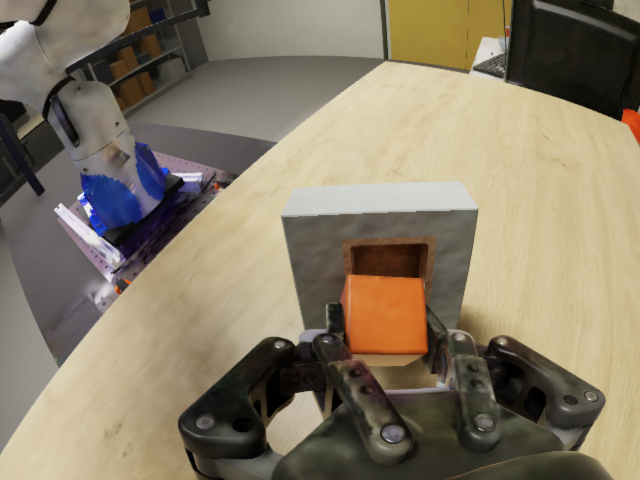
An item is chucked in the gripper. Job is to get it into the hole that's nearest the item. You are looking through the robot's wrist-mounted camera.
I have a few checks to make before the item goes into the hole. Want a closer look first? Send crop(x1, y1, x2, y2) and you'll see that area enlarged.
crop(290, 230, 460, 400)
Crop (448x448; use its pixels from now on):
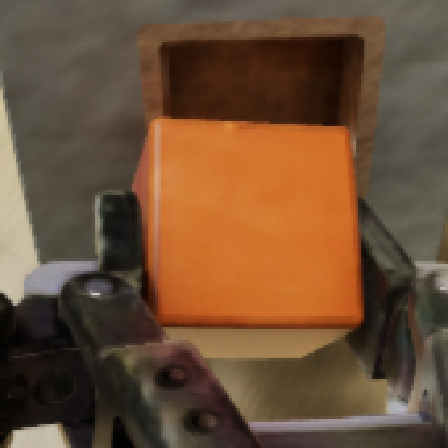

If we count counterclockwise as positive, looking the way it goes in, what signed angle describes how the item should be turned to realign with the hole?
11°

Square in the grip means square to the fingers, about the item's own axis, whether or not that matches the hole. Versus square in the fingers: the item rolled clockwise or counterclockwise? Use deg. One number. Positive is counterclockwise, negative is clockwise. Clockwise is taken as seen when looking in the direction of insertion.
-1

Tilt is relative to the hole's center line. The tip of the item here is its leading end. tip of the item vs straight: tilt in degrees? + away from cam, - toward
-28°

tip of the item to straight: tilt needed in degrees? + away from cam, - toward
+28°

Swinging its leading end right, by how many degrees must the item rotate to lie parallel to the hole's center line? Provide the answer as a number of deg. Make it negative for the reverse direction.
-2

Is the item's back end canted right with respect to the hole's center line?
No

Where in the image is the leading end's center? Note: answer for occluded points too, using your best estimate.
[233, 157]

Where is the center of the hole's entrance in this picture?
[261, 121]

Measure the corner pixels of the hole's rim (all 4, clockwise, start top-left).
[158, 41], [365, 34], [350, 190], [169, 196]

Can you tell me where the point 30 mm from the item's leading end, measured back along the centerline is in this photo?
[235, 298]

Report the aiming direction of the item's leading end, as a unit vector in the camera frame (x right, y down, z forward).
[0.06, -0.86, 0.50]

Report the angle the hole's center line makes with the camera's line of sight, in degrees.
39 degrees

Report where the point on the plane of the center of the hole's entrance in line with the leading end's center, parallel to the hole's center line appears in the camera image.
[232, 123]

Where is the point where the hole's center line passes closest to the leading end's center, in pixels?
[264, 155]

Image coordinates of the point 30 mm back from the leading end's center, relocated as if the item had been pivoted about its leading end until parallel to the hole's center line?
[237, 264]
